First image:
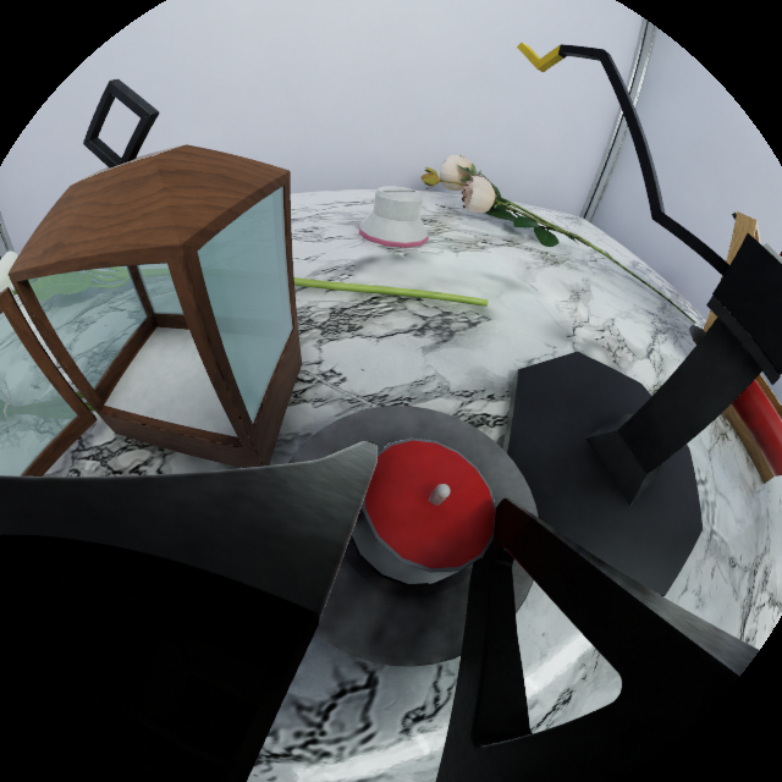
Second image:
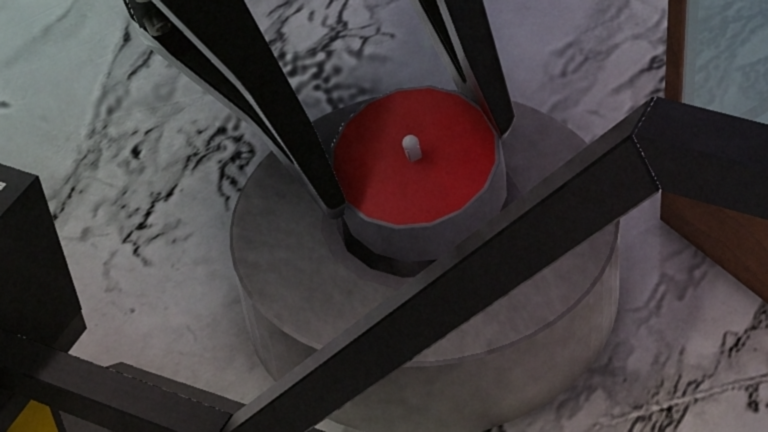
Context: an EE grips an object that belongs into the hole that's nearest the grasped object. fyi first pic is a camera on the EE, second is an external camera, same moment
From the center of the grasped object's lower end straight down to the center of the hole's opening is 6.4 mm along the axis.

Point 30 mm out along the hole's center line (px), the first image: (440, 487)
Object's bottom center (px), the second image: (422, 189)
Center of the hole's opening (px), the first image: (414, 522)

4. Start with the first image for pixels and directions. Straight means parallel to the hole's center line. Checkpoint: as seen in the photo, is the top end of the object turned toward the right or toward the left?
right

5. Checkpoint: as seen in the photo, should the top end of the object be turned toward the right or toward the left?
left
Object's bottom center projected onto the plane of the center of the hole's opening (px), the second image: (425, 209)
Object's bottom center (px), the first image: (413, 519)
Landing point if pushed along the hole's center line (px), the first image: (409, 525)
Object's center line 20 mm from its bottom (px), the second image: (409, 139)

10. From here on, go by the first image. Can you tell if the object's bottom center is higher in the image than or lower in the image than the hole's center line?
Lower

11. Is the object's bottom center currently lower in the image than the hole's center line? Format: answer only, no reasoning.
Yes
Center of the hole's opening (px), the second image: (422, 214)

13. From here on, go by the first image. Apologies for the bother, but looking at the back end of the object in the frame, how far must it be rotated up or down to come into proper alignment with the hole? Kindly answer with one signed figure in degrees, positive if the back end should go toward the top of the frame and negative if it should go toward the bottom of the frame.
-7°

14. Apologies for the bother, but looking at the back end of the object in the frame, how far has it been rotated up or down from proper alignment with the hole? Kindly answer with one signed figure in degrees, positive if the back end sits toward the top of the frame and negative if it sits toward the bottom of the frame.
+7°
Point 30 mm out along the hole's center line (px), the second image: (412, 116)
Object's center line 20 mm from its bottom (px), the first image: (445, 488)
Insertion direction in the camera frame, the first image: [-0.13, 0.63, 0.77]

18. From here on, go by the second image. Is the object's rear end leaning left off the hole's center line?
Yes

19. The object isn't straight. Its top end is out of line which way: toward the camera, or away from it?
toward
